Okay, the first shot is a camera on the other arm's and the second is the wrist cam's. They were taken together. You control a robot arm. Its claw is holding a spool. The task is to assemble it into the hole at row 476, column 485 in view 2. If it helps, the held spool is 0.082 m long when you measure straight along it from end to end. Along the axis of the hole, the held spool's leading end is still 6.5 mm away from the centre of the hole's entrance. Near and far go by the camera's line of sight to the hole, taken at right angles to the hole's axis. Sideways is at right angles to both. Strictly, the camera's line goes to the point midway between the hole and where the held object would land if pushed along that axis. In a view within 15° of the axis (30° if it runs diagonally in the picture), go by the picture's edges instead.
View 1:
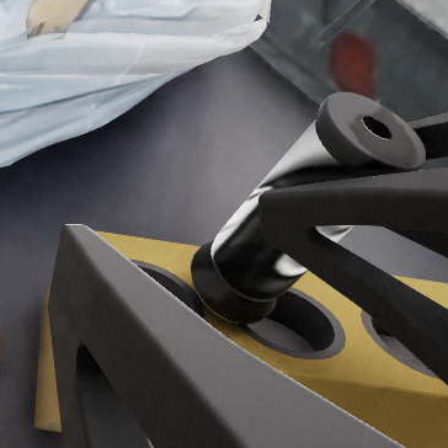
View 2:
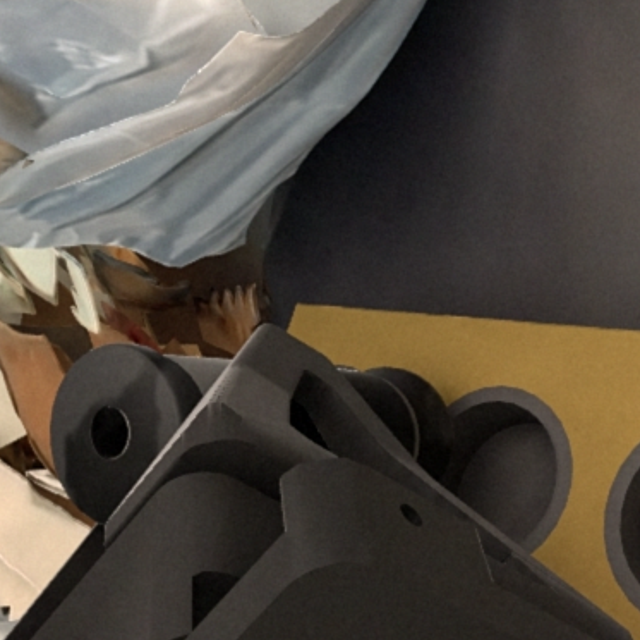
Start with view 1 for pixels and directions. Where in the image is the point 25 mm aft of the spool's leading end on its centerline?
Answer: [268, 245]

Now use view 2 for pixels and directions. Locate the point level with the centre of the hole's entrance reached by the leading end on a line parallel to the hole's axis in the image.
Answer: [414, 448]

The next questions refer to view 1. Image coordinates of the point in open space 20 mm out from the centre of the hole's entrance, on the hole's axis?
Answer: [303, 269]

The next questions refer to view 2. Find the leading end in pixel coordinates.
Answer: [396, 438]

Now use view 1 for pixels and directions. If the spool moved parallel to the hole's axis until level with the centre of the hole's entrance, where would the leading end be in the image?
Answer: [222, 302]

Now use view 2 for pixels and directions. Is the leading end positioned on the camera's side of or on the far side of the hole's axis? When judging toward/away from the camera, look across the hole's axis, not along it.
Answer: far side

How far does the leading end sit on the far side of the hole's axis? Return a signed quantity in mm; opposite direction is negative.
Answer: +19.4

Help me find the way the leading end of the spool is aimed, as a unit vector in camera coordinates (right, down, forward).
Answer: [0.58, 0.14, 0.80]

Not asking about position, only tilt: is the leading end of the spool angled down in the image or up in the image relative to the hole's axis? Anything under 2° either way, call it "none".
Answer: up

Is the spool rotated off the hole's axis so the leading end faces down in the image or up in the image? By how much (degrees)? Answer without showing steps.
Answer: up, 14°

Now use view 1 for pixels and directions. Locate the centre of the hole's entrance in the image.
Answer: [283, 316]

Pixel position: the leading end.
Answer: [228, 287]

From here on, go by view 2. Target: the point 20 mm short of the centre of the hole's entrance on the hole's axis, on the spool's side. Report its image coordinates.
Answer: [429, 444]

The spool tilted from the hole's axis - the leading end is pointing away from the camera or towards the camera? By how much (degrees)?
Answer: away, 12°

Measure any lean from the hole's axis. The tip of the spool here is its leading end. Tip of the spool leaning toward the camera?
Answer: No

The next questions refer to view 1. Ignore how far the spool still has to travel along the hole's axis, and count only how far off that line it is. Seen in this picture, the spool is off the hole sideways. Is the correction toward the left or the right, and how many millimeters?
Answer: Toward the right, 18.5 mm
